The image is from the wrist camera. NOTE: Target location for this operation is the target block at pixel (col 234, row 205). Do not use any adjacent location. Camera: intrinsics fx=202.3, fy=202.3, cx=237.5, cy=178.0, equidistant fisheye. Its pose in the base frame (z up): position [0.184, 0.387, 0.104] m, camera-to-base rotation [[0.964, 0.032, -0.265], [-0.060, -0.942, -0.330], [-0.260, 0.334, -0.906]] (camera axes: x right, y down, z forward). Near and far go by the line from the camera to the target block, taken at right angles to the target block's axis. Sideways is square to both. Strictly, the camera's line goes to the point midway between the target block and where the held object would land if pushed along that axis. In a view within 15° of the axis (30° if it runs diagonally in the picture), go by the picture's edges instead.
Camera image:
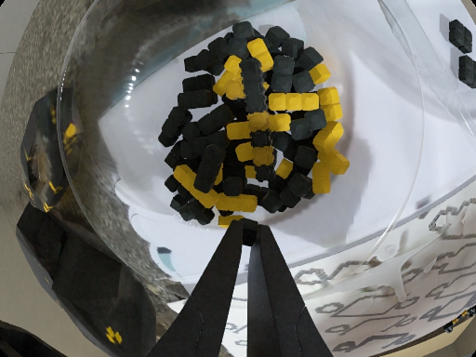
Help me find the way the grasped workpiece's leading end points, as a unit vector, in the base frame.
[-0.25, 0.08, -0.97]

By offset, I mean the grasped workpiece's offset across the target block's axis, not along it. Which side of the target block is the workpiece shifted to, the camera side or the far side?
The camera side, 5.3 mm.

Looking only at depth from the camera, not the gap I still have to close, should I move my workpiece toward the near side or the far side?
Toward the far side.

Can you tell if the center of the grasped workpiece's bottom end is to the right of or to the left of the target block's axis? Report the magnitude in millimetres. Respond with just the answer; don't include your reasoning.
right, 9.5 mm

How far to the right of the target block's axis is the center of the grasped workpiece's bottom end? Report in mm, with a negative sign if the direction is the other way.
9.5

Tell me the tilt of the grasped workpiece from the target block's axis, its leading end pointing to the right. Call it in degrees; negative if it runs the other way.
-15

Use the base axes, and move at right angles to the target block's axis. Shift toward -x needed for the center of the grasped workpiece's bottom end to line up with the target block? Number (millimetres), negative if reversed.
10.9

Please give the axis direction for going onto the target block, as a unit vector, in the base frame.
[0.00, 0.00, -1.00]

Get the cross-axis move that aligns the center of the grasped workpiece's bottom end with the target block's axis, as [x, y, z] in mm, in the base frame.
[-10.9, -0.5, 0.0]
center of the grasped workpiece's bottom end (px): (246,227)
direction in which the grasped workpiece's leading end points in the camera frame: [0.01, -0.41, 0.91]
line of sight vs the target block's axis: 32°
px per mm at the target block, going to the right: 2.0
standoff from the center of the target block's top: 19.0 mm
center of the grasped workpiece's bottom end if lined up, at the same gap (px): (221,225)
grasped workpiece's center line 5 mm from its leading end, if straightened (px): (243,234)
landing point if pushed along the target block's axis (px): (255,206)
